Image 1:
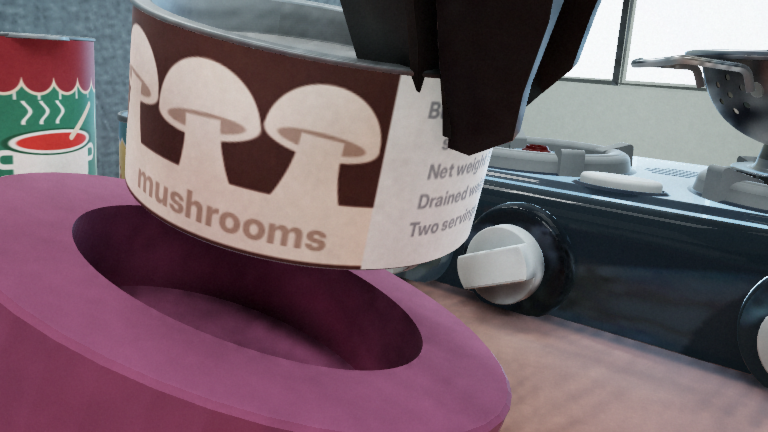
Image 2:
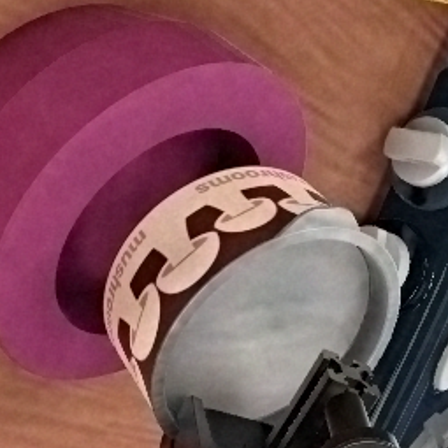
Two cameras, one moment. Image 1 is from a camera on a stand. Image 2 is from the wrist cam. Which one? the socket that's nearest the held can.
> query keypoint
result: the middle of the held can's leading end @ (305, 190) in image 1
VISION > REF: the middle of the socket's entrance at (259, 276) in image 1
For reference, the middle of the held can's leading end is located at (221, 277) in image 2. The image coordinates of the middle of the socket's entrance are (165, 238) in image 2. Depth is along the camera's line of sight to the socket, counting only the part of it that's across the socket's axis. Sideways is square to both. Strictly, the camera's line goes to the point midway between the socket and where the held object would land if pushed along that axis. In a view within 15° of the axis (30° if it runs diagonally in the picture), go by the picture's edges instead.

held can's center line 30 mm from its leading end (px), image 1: (329, 34)
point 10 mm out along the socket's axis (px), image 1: (277, 228)
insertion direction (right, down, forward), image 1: [-0.38, 0.91, 0.16]
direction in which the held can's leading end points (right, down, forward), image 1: [-0.18, 0.91, 0.37]
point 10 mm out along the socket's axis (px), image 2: (188, 260)
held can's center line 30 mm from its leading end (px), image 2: (281, 346)
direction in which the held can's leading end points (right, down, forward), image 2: [-0.50, -0.34, 0.80]
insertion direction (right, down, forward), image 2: [-0.66, -0.46, 0.59]
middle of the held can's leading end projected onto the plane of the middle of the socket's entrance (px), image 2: (178, 236)
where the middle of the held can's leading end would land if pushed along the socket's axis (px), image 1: (272, 273)
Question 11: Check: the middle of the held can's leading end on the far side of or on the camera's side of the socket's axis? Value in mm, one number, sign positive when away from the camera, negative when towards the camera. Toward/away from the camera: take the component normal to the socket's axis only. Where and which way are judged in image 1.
4.6
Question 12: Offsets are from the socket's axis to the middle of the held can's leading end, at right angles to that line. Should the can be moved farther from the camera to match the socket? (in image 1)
No
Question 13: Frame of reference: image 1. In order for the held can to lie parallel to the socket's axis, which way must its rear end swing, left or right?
right
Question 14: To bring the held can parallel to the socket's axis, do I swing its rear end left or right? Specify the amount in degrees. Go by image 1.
right, 12°
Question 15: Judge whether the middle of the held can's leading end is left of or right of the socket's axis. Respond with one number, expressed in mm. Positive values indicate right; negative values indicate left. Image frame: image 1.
2.3
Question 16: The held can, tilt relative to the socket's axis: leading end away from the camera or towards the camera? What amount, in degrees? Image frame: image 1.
away, 12°
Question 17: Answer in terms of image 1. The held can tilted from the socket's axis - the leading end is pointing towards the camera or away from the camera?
away
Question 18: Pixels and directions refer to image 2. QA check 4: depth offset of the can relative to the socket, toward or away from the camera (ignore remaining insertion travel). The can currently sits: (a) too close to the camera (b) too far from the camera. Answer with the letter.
b
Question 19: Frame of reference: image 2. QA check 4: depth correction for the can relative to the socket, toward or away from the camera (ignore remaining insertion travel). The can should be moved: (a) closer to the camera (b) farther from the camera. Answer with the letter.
a
